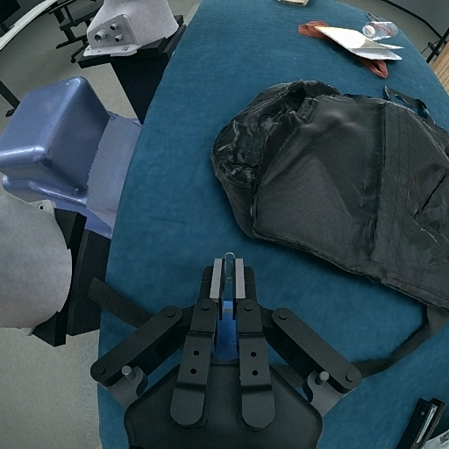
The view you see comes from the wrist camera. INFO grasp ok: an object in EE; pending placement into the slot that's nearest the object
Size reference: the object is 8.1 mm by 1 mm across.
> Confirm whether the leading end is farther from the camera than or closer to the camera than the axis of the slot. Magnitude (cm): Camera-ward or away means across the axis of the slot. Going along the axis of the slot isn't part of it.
0.19 cm closer
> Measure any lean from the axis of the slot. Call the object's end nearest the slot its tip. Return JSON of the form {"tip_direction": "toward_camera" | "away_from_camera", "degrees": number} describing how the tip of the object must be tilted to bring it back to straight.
{"tip_direction": "toward_camera", "degrees": 14}
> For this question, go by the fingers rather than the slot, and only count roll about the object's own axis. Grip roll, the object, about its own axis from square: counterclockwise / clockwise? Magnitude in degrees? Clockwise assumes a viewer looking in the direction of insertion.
Can't tell exactly from this view: somewhere between 23° clockwise and 15° counterclockwise. A closer look or another angle would help.
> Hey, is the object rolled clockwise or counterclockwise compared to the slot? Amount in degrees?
Hard to tell from this view: somewhere between 29° clockwise and 10° counterclockwise. A closer look or another angle would help.
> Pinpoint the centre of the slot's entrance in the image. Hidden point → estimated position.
(230, 310)
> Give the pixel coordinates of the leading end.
(228, 283)
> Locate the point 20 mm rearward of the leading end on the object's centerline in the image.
(229, 263)
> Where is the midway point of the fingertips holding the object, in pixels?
(228, 275)
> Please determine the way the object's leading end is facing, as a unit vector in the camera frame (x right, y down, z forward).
[0.01, 0.85, 0.52]
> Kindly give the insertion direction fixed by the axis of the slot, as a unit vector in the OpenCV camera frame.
[-0.02, 0.95, 0.30]
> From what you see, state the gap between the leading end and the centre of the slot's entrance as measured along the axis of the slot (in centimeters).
2.81
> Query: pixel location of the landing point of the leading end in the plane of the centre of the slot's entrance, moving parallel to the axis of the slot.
(227, 311)
